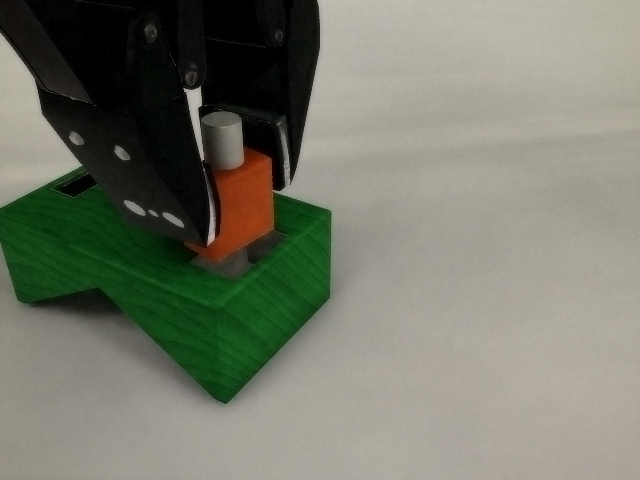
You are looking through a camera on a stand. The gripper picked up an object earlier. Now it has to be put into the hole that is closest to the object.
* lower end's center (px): (230, 239)
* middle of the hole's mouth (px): (240, 246)
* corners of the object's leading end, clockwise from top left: (183, 248), (244, 215), (276, 231), (215, 267)
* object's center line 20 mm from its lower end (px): (225, 175)
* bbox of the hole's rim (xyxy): [186, 217, 290, 279]
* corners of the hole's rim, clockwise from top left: (186, 260), (244, 217), (290, 233), (234, 279)
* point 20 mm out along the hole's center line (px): (235, 184)
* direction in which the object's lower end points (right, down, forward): [0.00, 0.84, 0.55]
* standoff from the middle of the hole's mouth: 4.1 mm
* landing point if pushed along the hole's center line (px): (231, 252)
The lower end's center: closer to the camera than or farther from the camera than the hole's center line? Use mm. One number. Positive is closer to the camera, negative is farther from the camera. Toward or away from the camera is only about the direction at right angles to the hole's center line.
2.5
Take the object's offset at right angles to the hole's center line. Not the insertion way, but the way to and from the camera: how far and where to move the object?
2.5 mm farther from the camera
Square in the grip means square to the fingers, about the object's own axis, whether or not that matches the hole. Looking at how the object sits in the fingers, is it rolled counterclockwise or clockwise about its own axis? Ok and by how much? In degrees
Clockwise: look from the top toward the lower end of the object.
10 deg clockwise
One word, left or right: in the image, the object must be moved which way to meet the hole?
right
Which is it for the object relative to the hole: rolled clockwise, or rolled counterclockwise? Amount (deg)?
10 deg clockwise
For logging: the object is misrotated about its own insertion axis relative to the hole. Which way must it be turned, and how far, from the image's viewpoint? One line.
counterclockwise 10 degrees
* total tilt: 0 deg
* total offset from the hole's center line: 3.5 mm
